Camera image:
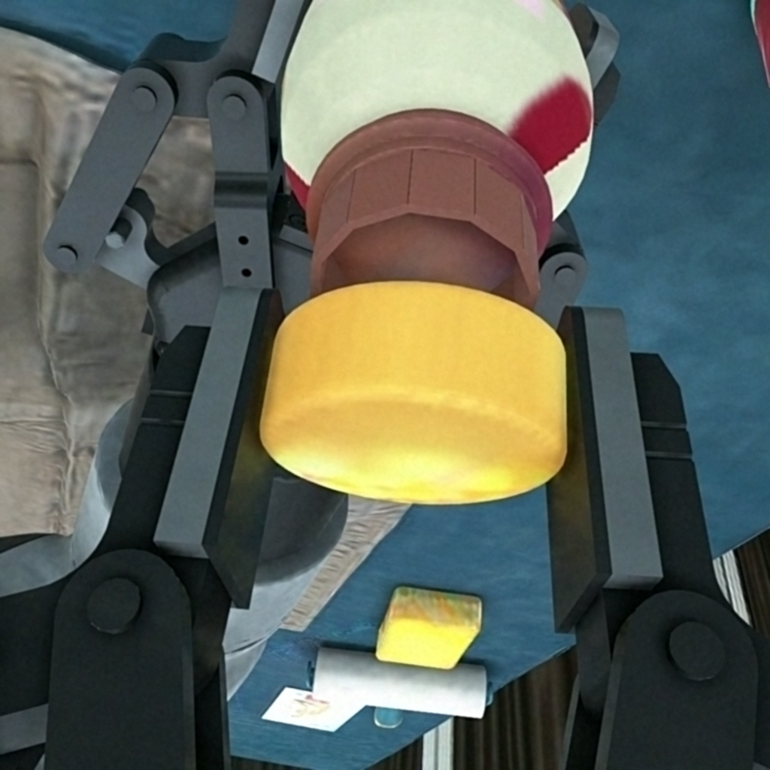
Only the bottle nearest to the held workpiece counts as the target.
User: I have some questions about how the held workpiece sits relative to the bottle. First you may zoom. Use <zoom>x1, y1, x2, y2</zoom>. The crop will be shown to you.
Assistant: <zoom>240, 130, 620, 510</zoom>
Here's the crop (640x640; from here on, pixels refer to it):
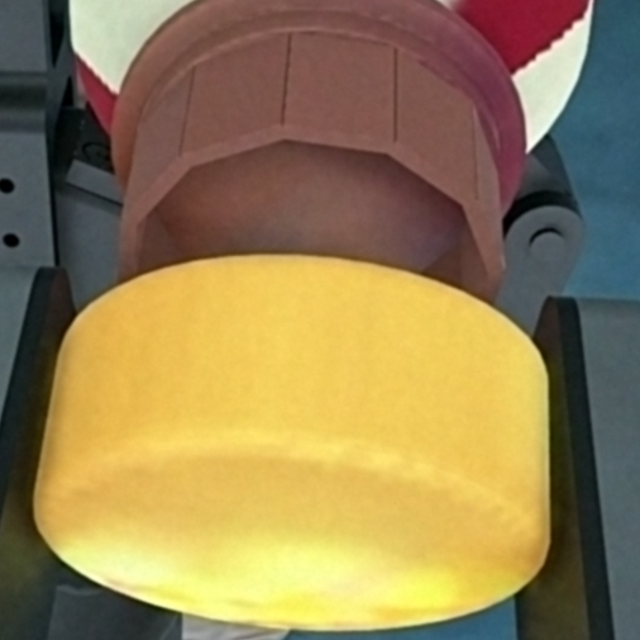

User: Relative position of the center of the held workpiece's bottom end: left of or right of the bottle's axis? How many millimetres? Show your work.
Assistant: Leading end at (305, 368), bottle at (306, 286)
Gap along the axis ≈ 9.7 mm
Pushed straight on, it lands at (312, 283)
Its miss has a component of 5.9 px right
Scale that way ≈ 11.69 px/mm
Offset = 5.9 / 11.69 = 0.5 mm
=> 0.5 mm right

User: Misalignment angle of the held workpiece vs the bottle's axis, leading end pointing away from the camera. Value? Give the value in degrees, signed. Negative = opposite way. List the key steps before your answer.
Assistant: If it were straight, the held workpiece would be seen about 48° from end-on
It's seen about 62° from end-on
Its back end leans 62 - 48 = 14° farther from the camera, so its leading end points closer to the camera
=> -14

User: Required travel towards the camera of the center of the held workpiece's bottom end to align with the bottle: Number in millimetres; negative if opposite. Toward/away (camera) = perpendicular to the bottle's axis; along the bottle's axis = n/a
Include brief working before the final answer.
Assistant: Leading end at (305, 368), bottle at (306, 286)
Gap along the axis ≈ 9.7 mm
Pushed straight on, it lands at (312, 283)
Its miss has a component of 3.2 px closer to the camera
Scale that way ≈ 8.39 px/mm
Offset = 3.2 / 8.39 = 0.4 mm
=> -0.4
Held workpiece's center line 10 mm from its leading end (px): (297, 483)
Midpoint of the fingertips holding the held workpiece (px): (297, 403)
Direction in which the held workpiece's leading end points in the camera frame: [0.08, -0.91, 0.42]
